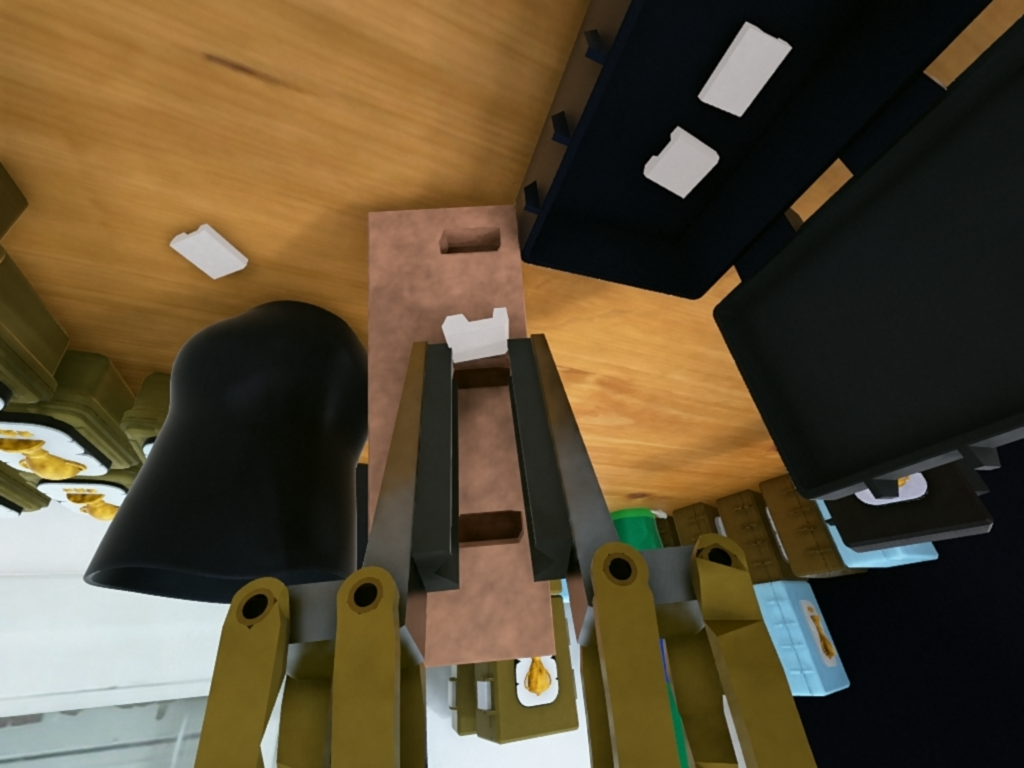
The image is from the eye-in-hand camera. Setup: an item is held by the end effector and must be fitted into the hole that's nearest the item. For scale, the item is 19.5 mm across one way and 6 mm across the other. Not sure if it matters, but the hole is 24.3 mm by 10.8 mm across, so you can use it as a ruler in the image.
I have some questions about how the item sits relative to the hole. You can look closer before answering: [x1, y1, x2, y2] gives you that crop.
[410, 280, 540, 410]
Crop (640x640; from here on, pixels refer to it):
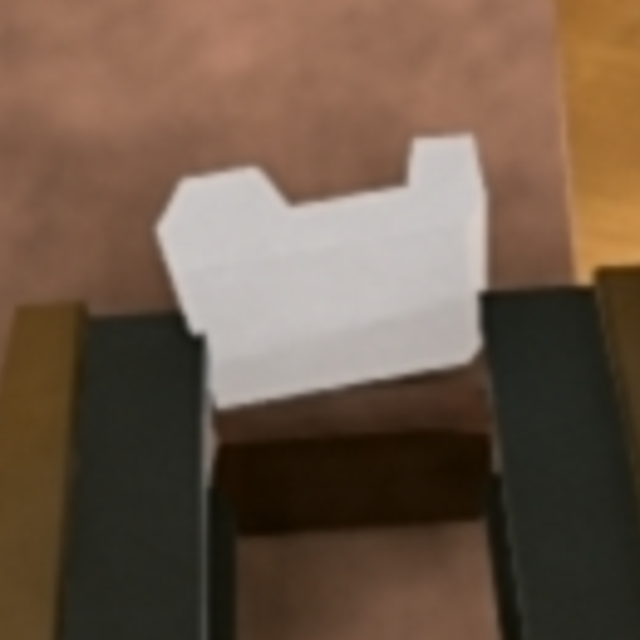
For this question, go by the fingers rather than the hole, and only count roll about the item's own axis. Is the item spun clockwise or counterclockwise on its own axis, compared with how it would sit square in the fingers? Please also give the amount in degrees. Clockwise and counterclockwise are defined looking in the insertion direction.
counterclockwise, 6 degrees
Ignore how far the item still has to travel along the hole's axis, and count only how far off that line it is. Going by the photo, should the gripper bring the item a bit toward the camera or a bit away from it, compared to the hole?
A bit toward the camera, 5.3 mm.
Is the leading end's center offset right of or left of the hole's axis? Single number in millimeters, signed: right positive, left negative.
2.2
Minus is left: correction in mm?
-2.2 mm
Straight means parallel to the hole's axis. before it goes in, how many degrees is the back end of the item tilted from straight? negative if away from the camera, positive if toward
-5°
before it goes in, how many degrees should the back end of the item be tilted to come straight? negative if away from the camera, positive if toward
+5°
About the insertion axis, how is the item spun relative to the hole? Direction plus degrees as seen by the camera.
CCW 7°
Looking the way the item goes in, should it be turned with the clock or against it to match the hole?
With it
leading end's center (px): [343, 344]
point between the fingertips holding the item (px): [353, 433]
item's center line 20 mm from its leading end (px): [321, 216]
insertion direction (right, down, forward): [-0.02, 0.22, 0.97]
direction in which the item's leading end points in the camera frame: [-0.01, 0.31, 0.95]
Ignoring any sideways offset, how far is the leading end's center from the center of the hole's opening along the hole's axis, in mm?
Unclear when looking along the axis: probably 0 to 16 mm. A look from the side would settle it.
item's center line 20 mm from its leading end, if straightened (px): [325, 244]
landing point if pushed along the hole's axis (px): [350, 386]
